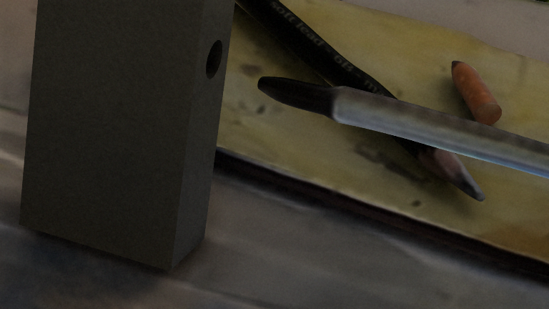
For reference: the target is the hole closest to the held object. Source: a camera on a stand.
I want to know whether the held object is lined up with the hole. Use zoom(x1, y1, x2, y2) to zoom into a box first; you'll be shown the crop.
zoom(200, 0, 410, 210)
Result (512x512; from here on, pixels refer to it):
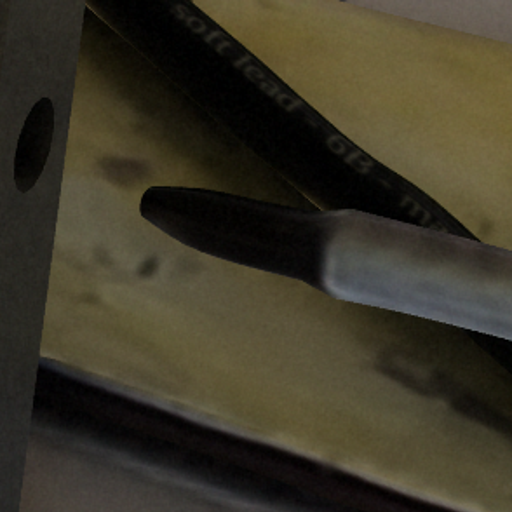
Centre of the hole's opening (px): (33, 145)
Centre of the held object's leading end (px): (144, 201)
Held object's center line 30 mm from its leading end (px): (395, 270)
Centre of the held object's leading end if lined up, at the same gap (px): (154, 178)
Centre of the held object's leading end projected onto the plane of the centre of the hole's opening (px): (22, 168)
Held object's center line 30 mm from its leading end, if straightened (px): (396, 270)

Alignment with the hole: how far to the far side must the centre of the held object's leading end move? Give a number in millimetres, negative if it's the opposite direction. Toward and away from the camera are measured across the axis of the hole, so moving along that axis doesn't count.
1.6

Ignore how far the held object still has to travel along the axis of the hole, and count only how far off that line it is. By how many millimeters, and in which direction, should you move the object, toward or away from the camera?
1.6 mm away from the camera

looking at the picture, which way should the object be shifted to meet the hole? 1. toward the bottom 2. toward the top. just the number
2

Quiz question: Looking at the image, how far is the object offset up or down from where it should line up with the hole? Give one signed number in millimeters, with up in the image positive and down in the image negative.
-2.7 mm

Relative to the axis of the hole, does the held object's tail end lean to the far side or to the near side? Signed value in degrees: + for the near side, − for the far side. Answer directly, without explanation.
0.7

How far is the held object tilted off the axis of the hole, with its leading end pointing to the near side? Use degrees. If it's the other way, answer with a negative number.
-0.7
